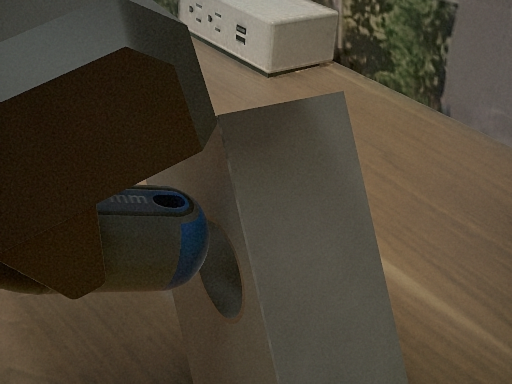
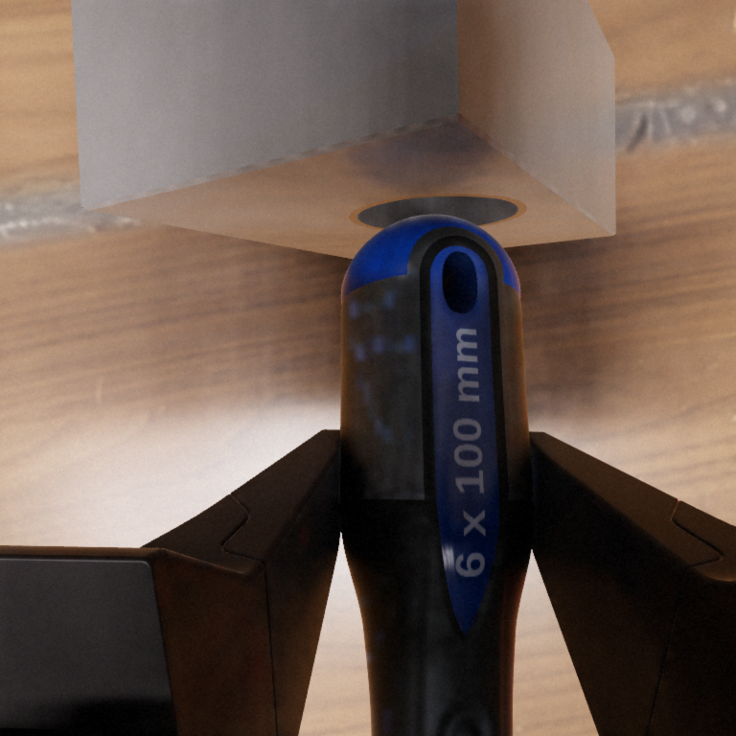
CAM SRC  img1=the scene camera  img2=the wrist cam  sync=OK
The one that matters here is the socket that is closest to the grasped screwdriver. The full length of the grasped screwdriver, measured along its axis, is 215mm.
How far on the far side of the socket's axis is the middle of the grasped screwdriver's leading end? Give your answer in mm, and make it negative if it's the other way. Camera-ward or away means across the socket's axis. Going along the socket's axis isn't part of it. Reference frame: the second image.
-12.6

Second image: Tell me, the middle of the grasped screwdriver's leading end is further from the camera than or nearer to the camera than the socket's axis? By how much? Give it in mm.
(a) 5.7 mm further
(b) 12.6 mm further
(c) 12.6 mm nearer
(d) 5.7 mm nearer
c

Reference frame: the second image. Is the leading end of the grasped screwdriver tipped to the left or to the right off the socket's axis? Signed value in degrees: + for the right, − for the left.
-0.4

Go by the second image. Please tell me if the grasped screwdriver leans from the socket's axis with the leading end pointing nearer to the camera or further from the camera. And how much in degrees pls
16.5° further

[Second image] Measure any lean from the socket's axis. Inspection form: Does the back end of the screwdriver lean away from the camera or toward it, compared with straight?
The back end leans 16.5° toward the camera.
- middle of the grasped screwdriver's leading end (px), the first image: (199, 238)
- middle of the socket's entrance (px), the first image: (217, 269)
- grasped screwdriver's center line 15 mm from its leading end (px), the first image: (159, 238)
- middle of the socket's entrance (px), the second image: (436, 215)
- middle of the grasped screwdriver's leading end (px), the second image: (427, 229)
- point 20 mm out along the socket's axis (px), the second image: (438, 307)
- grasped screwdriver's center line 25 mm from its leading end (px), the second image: (431, 351)
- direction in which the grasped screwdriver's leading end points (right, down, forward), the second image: [0.00, -0.97, 0.24]
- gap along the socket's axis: 5.3 mm
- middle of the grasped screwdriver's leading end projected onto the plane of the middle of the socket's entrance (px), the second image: (427, 202)
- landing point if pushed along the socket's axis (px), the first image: (214, 234)

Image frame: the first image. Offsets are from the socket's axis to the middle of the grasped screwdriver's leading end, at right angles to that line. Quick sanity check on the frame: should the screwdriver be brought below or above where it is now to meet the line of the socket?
Below
